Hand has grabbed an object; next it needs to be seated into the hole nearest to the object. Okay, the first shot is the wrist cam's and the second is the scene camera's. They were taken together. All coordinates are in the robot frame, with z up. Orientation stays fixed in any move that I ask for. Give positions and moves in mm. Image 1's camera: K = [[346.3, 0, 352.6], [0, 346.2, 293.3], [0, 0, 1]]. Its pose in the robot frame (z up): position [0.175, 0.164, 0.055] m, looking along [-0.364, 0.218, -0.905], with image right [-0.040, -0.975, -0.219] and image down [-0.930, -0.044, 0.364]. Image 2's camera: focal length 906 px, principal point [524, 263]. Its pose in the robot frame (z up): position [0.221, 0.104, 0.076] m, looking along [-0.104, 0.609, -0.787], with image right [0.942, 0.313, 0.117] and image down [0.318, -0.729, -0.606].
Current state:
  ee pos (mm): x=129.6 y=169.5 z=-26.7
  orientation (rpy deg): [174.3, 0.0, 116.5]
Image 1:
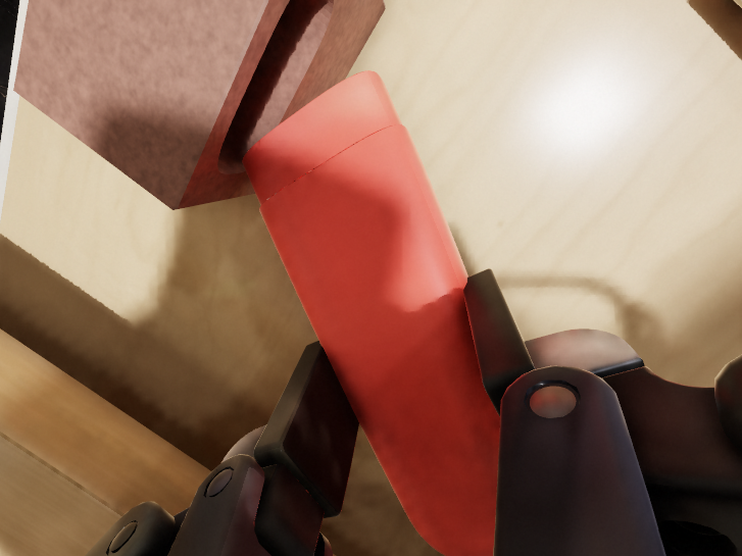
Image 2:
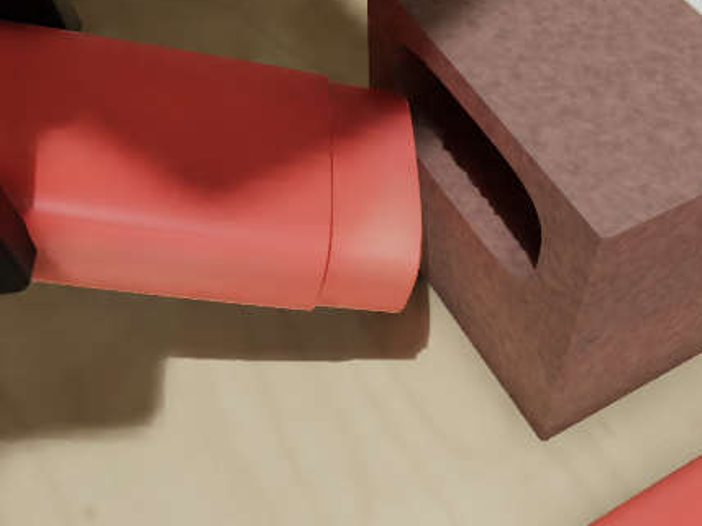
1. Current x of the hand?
129.6 mm
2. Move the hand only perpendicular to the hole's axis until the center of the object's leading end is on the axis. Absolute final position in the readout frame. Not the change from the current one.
x=131.3 y=168.2 z=-20.3
